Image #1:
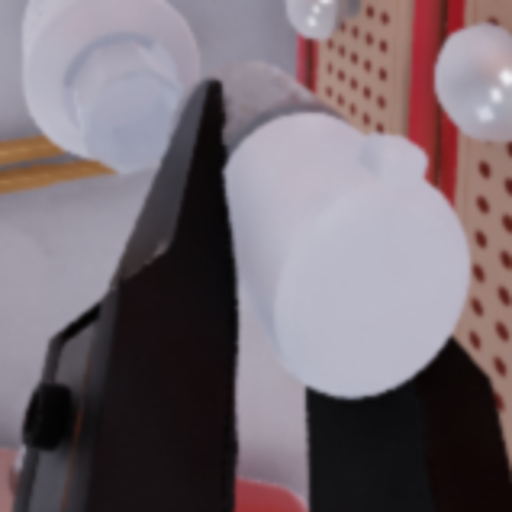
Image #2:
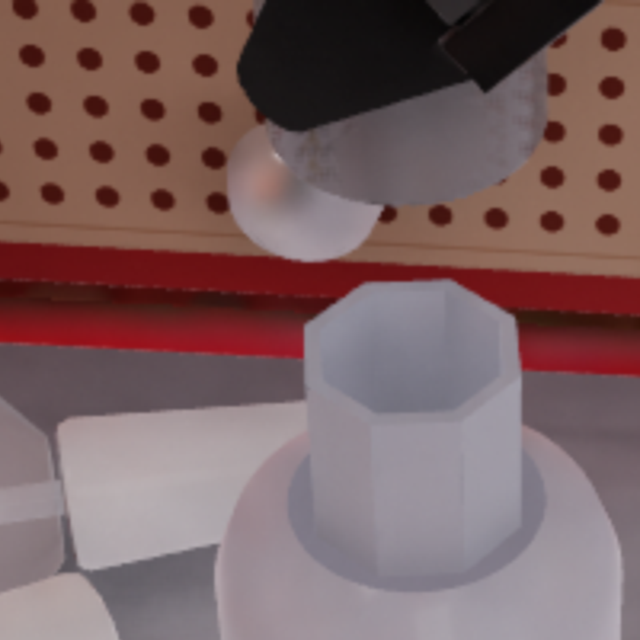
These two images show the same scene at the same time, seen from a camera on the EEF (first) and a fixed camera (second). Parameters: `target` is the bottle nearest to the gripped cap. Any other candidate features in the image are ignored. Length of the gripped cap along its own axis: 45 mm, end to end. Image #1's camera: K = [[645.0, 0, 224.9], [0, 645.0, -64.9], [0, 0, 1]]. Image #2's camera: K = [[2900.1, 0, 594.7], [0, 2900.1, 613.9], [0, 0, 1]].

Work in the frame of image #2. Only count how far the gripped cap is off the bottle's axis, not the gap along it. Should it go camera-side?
Yes.
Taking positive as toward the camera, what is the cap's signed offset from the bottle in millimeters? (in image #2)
-15 mm
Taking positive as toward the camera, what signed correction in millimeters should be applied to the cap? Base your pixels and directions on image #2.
+15 mm
